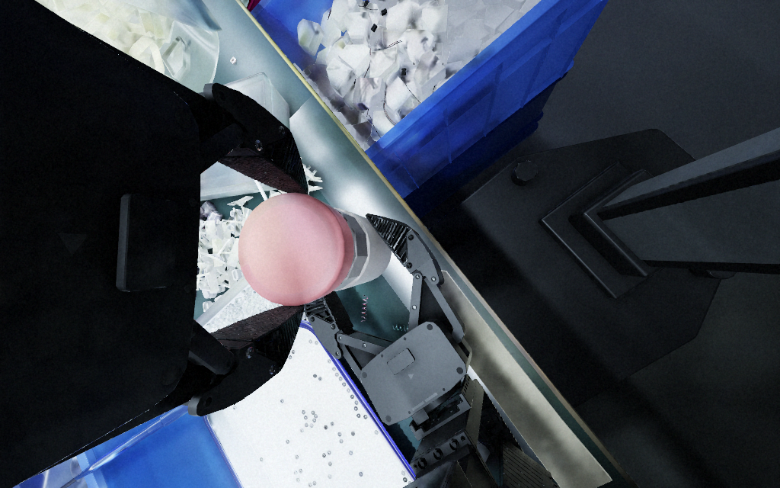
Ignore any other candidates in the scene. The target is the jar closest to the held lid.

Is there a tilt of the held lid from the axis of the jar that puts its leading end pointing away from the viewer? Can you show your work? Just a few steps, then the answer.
If it were straight, the held lid would be seen about 34° from end-on
It's seen about 26° from end-on
Its back end leans 34 - 26 = 8° toward the viewer, so its leading end points away from the viewer
=> Yes
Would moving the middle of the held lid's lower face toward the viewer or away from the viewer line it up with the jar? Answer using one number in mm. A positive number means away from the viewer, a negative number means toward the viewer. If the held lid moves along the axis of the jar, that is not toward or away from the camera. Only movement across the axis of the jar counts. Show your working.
Leading end at [305, 249], jar at [316, 248]
Gap along the axis ≈ 6.5 mm
Pushed straight on, it lands at [310, 249]
Its miss has a component of 5.6 px away from the viewer
Scale that way ≈ 1.09 px/mm
Offset = 5.6 / 1.09 = 5.1 mm
=> -5.1
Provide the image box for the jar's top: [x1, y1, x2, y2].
[278, 205, 356, 293]
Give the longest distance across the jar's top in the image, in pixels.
88 px
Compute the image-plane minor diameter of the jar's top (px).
78 px
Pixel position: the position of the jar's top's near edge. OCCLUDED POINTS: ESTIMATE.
[357, 250]
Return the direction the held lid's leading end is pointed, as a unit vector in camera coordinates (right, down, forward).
[0.13, 0.03, 0.99]
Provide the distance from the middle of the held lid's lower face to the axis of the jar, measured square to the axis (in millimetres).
5.1 mm
